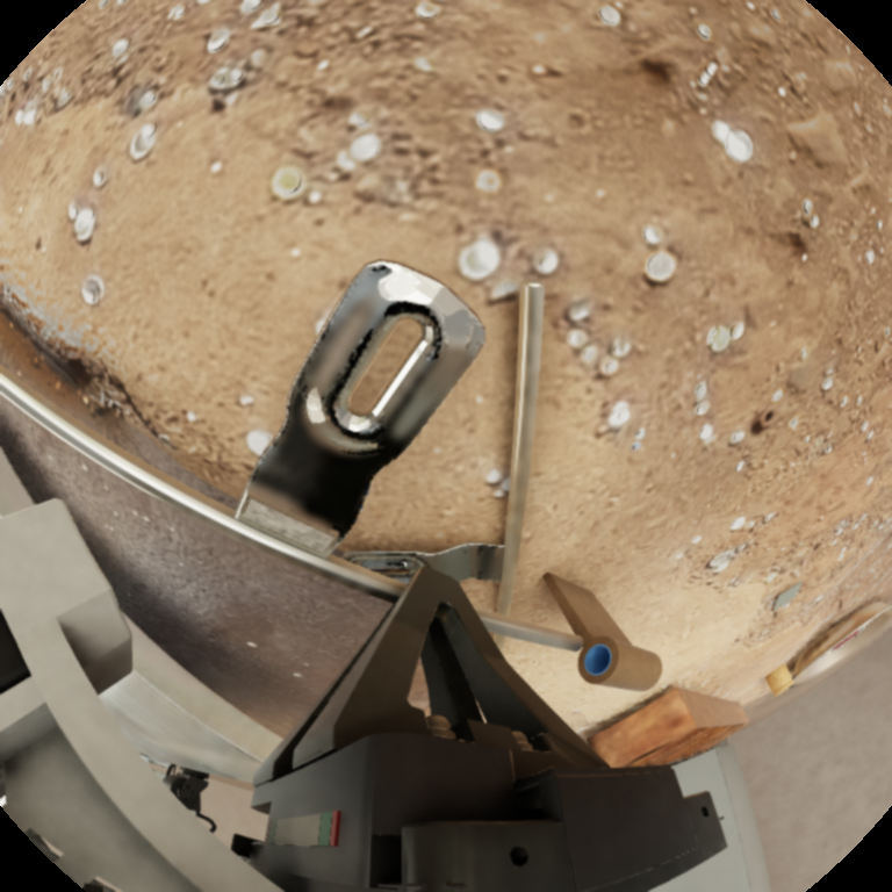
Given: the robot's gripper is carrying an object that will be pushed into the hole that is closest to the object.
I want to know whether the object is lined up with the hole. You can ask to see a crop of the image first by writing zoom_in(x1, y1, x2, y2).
zoom_in(530, 580, 650, 700)
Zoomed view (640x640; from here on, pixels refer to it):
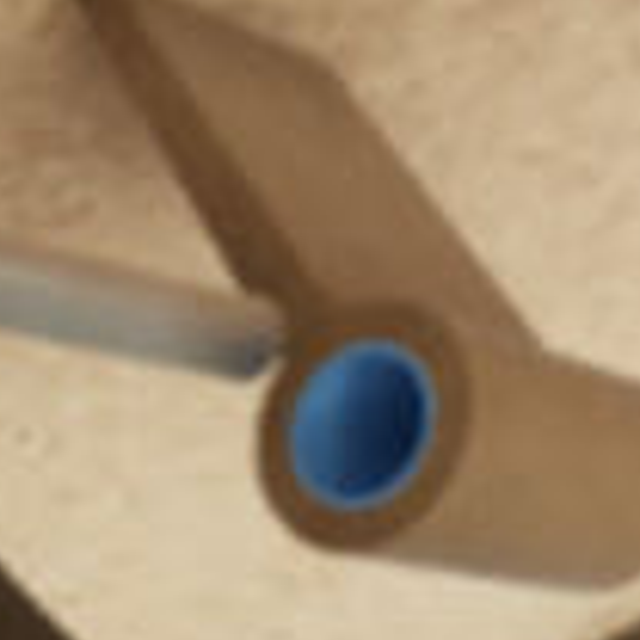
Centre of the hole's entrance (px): (360, 425)
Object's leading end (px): (256, 340)
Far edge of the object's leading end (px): (224, 331)
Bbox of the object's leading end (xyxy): [221, 298, 291, 383]
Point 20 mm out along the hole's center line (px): (218, 385)
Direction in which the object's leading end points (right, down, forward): [0.81, 0.45, 0.37]
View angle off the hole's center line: 35°
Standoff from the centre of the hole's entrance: 6.3 mm
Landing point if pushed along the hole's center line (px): (299, 354)
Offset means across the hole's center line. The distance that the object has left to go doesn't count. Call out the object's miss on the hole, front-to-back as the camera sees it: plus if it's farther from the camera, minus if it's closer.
+8.8 mm
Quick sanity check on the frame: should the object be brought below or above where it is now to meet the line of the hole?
Below
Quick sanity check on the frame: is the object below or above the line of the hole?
Above
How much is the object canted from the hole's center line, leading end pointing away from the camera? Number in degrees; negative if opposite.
-1
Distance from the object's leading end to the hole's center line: 9.8 mm
